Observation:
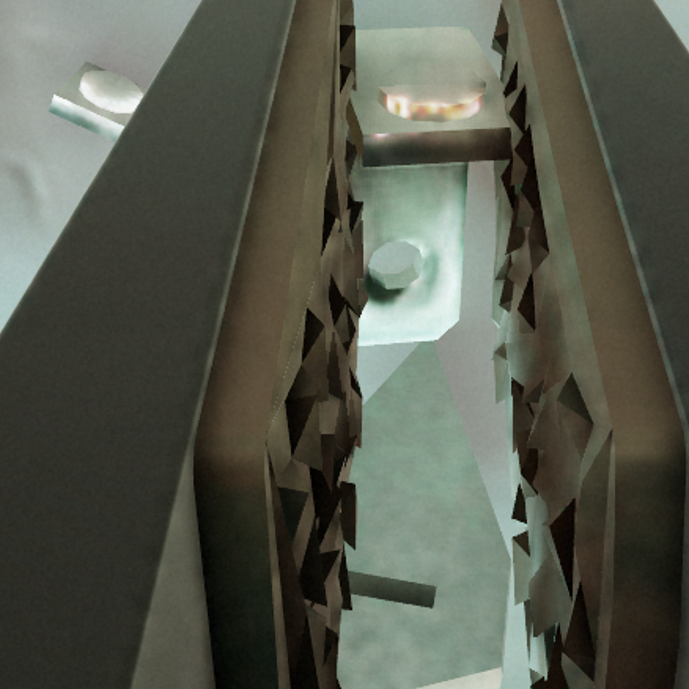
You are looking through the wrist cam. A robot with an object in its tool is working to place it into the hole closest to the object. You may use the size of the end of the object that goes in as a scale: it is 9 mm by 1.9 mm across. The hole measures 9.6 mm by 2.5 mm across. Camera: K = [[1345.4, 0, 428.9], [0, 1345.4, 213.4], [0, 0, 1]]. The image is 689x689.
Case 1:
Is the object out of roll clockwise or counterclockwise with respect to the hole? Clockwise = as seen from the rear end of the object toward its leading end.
counterclockwise

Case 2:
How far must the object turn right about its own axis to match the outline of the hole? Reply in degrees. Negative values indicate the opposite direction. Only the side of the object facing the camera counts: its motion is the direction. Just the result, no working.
-18

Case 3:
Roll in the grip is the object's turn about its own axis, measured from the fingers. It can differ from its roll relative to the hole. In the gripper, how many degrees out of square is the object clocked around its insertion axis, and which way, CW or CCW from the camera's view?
10° CCW

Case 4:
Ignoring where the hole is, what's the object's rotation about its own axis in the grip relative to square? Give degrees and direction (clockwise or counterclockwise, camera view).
10° counterclockwise

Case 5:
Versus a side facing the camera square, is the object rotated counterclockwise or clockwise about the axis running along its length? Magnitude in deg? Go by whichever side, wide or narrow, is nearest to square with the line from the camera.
counterclockwise, 11°

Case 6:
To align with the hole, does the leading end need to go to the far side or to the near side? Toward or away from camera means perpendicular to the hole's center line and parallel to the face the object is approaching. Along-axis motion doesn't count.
far side

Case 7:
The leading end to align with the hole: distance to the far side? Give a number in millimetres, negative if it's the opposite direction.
3.3

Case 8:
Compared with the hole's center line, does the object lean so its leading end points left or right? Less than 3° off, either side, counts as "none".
right

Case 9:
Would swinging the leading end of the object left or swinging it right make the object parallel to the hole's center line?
left

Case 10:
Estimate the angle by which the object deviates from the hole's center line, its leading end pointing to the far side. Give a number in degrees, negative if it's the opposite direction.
1
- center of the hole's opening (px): [375, 586]
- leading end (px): [391, 335]
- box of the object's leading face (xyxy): [324, 322, 458, 348]
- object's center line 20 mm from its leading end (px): [399, 65]
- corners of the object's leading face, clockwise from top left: [324, 332], [452, 322], [458, 338], [328, 348]
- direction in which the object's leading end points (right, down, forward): [-0.04, 0.88, 0.48]
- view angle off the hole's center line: 47°

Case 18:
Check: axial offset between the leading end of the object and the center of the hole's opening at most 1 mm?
no
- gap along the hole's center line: 25.9 mm
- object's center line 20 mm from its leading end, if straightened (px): [427, 65]
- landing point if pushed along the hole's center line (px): [354, 614]
